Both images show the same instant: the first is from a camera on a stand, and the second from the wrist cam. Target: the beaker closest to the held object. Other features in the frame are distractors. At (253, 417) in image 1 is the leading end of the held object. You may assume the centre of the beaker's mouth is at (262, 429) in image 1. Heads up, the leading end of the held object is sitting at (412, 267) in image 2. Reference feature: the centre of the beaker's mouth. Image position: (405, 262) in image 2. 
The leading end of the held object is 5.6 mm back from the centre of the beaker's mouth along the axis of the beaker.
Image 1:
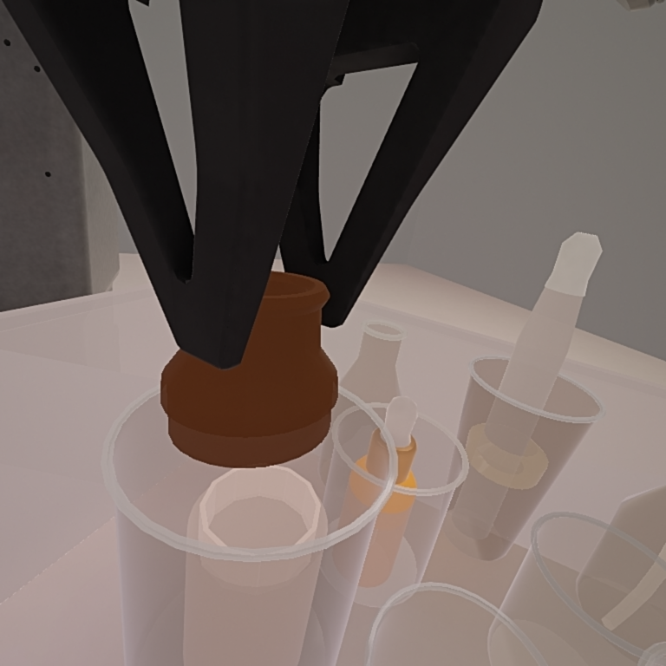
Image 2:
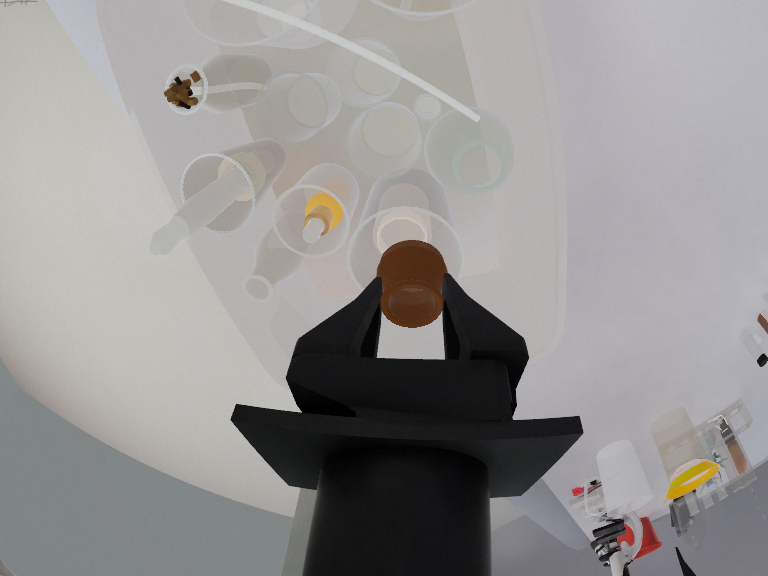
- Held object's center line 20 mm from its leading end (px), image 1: (254, 341)
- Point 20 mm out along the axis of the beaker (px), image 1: (270, 361)
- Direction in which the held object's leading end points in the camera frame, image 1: [-0.08, 0.95, 0.31]
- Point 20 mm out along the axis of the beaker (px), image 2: (404, 280)
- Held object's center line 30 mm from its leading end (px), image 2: (411, 302)
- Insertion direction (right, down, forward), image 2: [0.08, -0.58, 0.81]
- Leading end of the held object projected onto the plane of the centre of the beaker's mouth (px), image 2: (412, 262)
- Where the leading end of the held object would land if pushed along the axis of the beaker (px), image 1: (251, 435)
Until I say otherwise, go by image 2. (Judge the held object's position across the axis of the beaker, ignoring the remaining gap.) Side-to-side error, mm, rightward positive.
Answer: 4 mm
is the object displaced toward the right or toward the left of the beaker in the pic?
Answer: toward the right
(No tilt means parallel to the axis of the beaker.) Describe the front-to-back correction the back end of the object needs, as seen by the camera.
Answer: Leaning toward the camera
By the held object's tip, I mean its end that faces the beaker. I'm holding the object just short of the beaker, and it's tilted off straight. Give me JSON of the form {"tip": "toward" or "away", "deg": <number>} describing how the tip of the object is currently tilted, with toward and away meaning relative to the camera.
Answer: {"tip": "toward", "deg": 6}
